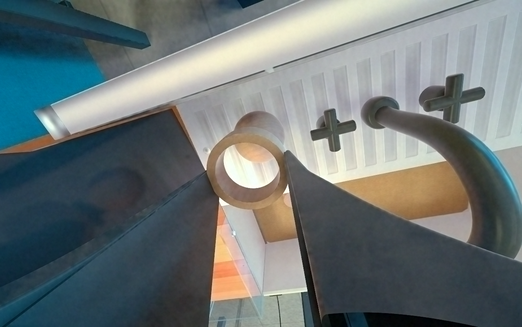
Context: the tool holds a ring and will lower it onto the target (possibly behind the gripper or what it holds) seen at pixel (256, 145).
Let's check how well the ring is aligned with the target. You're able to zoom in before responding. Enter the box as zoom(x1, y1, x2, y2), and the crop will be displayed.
zoom(180, 80, 310, 210)
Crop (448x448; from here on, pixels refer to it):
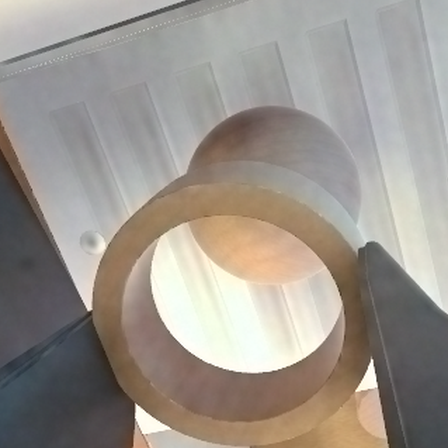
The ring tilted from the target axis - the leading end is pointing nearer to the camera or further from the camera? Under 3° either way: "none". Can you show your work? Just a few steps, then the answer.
If it were straight, the ring would be seen about 25° from end-on
It's seen about 23° from end-on
Its back end leans 25 - 23 = 2° nearer to the camera, so its leading end points further from the camera
Answer: none
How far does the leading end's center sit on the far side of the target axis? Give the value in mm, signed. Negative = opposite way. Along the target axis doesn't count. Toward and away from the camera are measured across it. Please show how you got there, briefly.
Leading end at (246, 286), target at (264, 225)
Gap along the axis ≈ 28.5 mm
Pushed straight on, it lands at (263, 228)
Its miss has a component of 2.7 px further from the camera
Scale that way ≈ 4.65 px/mm
Offset = 2.7 / 4.65 = 0.6 mm
Answer: 0.6
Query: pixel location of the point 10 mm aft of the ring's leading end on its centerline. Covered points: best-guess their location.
(237, 309)
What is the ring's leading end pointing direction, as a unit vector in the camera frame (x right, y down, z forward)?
[0.09, -0.36, 0.93]
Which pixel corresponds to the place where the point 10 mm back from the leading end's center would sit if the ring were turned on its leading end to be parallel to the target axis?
(238, 313)
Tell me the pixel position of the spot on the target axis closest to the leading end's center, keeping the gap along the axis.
(247, 282)
